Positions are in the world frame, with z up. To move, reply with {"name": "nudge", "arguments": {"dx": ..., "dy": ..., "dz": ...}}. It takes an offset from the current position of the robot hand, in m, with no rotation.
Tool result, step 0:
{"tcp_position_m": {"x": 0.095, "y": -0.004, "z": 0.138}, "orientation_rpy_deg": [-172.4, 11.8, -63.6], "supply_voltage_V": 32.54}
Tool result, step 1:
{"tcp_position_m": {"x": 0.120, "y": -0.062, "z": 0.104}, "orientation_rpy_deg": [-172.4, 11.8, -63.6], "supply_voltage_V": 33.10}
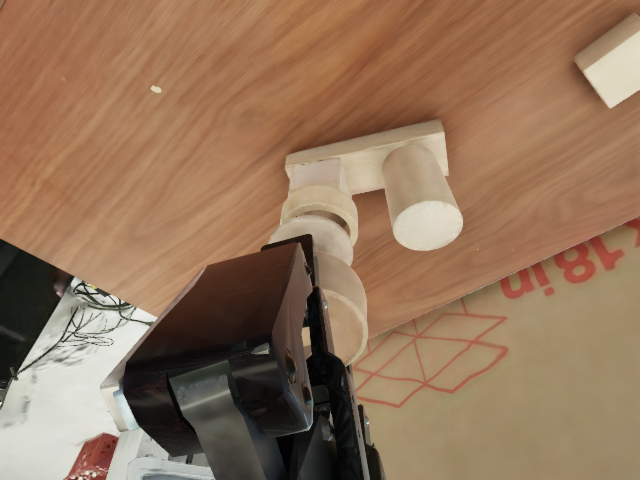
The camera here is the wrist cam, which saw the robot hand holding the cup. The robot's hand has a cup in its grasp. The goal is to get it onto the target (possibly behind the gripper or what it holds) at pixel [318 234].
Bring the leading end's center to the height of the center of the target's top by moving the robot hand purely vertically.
{"name": "nudge", "arguments": {"dx": 0.000, "dy": 0.000, "dz": -0.014}}

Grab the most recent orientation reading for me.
[-172.4, 11.8, -63.6]

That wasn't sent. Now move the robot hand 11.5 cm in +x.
{"name": "nudge", "arguments": {"dx": 0.115, "dy": 0.000, "dz": 0.000}}

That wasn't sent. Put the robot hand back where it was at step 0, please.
{"name": "nudge", "arguments": {"dx": -0.025, "dy": 0.058, "dz": 0.034}}
